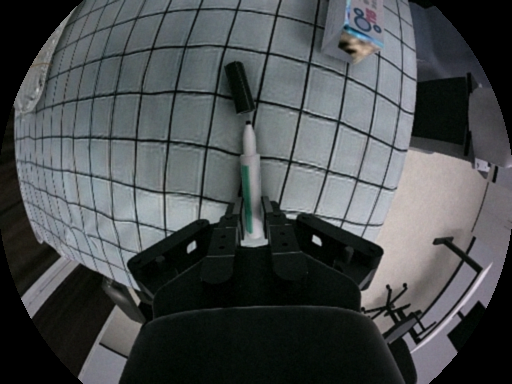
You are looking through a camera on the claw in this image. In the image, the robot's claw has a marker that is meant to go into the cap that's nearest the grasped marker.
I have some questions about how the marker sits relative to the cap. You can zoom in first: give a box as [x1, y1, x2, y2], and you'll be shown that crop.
[200, 80, 300, 180]
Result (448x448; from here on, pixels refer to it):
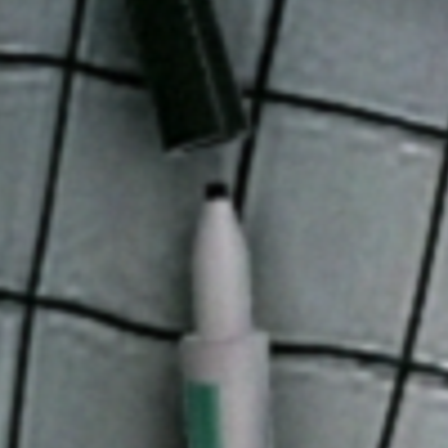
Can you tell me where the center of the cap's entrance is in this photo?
[208, 144]
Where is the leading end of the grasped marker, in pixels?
[215, 182]
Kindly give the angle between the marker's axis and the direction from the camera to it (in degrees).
86.8
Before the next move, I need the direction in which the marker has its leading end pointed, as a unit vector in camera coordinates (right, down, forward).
[-0.05, -0.94, -0.34]
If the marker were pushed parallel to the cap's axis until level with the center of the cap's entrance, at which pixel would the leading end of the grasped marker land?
[205, 145]
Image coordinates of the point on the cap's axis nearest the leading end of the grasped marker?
[218, 181]
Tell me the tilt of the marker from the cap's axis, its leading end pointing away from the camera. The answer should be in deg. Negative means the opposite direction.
-0.6
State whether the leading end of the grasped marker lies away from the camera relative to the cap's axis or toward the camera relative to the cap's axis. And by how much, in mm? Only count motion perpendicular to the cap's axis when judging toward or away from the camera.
Unclear from this view: somewhere between 7 mm toward and 21 mm away. I'd look again from closer, or from another side.
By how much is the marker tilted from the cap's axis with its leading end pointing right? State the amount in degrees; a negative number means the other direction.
11.7
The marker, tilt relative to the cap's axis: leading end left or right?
right
